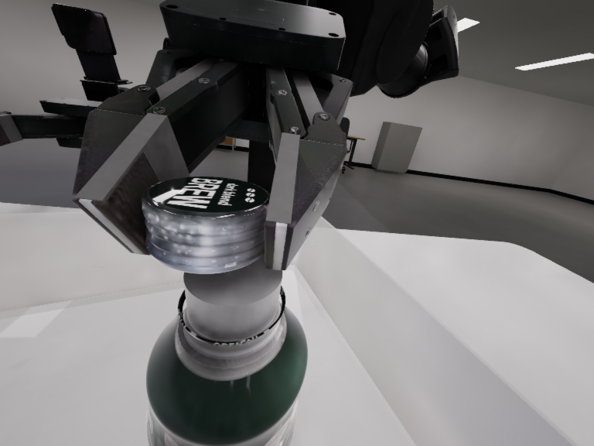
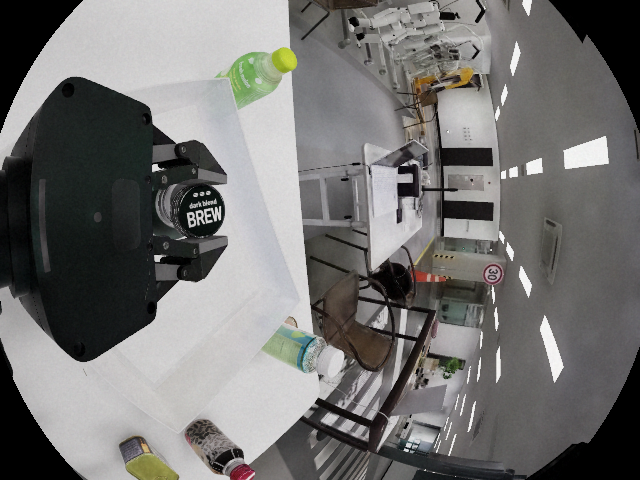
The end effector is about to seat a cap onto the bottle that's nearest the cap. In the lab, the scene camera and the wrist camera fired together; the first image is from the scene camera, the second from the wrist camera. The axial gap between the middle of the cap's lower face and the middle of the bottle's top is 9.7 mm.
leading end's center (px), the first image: (214, 241)
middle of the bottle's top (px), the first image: (236, 269)
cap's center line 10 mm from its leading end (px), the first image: (214, 214)
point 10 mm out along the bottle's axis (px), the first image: (236, 245)
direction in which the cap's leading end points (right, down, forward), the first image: [-0.14, 0.90, 0.42]
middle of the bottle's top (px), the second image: (190, 201)
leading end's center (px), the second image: (193, 211)
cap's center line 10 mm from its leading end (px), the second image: (198, 211)
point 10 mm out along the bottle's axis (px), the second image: (195, 200)
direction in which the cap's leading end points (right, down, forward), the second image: [-0.81, -0.08, 0.58]
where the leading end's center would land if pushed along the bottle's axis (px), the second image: (188, 211)
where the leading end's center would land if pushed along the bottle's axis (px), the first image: (215, 263)

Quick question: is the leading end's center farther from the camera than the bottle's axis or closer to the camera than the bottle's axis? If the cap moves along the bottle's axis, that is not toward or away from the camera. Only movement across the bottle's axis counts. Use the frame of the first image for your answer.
farther

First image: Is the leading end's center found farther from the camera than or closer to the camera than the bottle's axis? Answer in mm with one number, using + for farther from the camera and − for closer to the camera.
4

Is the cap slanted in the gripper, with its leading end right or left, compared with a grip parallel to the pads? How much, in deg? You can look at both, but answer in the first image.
0 degrees

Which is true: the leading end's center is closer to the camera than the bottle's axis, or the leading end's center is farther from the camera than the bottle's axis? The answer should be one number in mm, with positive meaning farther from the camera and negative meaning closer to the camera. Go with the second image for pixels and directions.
-2

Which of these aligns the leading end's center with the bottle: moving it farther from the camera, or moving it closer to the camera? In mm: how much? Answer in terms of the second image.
2 mm farther
